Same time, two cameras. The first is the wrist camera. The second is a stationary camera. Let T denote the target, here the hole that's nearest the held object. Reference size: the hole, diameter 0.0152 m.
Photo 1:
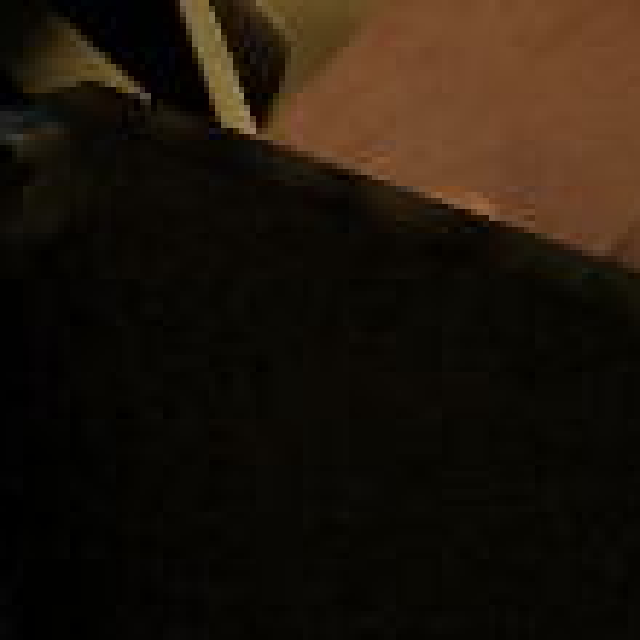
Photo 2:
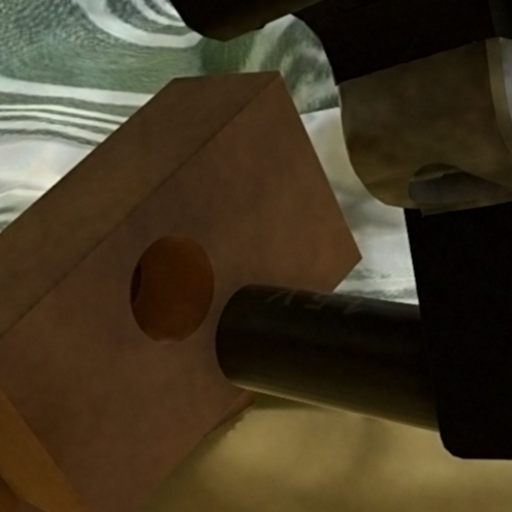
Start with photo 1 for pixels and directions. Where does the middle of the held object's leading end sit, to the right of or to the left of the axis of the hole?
Left
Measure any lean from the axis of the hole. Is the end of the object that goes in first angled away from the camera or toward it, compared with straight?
toward
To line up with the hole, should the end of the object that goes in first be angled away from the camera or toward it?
away
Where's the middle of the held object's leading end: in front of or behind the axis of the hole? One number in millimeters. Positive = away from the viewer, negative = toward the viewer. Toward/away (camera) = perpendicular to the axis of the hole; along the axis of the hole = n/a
6.0
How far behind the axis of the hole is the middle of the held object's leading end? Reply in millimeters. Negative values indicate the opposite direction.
6.0
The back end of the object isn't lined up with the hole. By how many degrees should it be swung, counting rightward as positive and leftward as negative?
+5°
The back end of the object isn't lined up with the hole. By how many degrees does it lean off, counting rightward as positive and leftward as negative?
-5°
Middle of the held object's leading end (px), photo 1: (212, 136)
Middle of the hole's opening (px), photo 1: (379, 293)
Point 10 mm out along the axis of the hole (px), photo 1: (271, 155)
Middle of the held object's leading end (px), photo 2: (240, 333)
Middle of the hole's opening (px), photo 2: (173, 289)
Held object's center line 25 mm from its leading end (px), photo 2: (400, 362)
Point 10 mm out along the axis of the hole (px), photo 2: (221, 298)
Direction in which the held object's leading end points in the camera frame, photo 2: [-0.69, -0.15, 0.70]
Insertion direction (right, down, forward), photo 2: [-0.62, -0.16, 0.77]
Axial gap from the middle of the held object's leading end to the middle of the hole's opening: 10.0 mm
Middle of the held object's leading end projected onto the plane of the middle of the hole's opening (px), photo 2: (192, 323)
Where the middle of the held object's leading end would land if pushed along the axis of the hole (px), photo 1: (316, 269)
